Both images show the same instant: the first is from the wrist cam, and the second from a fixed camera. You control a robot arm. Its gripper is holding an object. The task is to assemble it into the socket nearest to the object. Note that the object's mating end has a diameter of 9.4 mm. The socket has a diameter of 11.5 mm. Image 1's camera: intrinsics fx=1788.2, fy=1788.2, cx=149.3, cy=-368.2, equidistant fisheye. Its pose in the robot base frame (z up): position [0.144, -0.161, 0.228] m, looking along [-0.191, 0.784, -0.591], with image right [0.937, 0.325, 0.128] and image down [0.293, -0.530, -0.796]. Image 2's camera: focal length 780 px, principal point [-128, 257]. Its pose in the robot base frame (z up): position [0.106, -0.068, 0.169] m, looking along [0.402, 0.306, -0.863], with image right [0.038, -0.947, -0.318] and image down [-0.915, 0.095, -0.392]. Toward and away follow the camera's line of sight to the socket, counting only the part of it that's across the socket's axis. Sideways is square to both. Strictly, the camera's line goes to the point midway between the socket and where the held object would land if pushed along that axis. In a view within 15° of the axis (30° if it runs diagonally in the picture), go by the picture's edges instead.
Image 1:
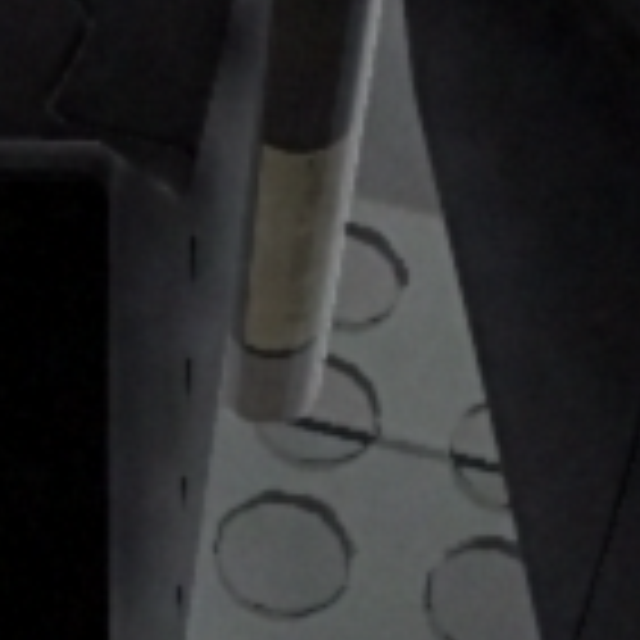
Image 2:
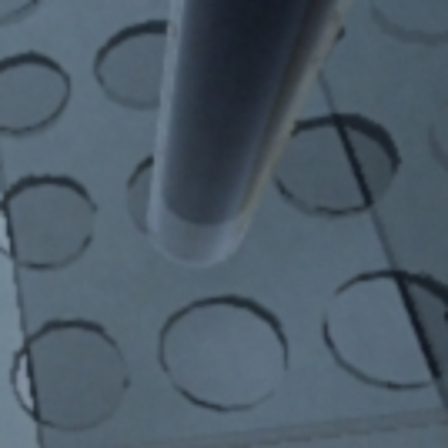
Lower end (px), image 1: [265, 384]
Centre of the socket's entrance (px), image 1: [317, 405]
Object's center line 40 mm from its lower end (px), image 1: [297, 115]
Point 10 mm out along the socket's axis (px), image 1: [340, 351]
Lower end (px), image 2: [194, 225]
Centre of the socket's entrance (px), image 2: [181, 192]
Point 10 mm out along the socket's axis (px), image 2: [184, 146]
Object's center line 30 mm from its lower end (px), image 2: [232, 89]
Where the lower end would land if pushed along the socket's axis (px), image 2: [194, 232]
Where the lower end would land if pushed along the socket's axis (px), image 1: [262, 394]
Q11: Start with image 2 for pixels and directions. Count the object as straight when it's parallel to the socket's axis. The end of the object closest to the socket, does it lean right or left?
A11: It leans left.
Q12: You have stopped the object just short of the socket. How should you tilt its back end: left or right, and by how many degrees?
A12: Left, 3°
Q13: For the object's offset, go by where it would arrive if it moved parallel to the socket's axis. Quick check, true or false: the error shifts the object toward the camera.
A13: True
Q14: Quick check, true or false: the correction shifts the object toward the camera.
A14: False
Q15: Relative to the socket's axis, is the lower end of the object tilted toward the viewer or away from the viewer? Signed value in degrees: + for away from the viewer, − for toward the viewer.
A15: +6
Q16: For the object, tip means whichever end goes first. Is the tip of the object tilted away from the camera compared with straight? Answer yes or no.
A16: yes
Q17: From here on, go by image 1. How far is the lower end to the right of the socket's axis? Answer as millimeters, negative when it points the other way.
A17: -5.1
